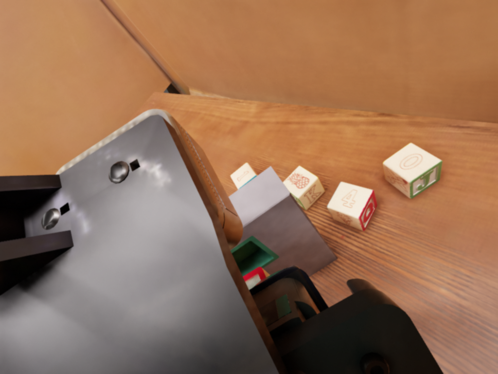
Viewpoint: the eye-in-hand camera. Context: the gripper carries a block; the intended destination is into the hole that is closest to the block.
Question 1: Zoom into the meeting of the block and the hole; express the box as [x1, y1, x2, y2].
[160, 200, 290, 330]
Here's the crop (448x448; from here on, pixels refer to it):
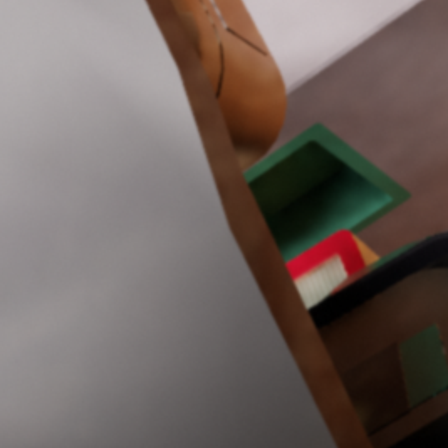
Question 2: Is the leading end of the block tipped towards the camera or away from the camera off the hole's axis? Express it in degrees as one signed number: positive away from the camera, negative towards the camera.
+3
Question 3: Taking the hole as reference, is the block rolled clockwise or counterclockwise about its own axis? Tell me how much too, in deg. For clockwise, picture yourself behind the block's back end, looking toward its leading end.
4° clockwise
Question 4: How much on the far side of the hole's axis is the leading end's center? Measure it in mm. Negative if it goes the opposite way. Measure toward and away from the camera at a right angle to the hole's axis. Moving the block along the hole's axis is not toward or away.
+3
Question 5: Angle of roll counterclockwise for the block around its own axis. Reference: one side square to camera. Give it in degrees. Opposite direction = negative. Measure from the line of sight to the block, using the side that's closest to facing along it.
+17
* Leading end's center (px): (314, 293)
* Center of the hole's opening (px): (285, 219)
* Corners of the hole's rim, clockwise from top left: (162, 242), (312, 138), (394, 199), (263, 286)
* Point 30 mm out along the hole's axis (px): (340, 364)
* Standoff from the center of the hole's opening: 15 mm
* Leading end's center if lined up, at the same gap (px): (311, 288)
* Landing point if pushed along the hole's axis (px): (288, 225)
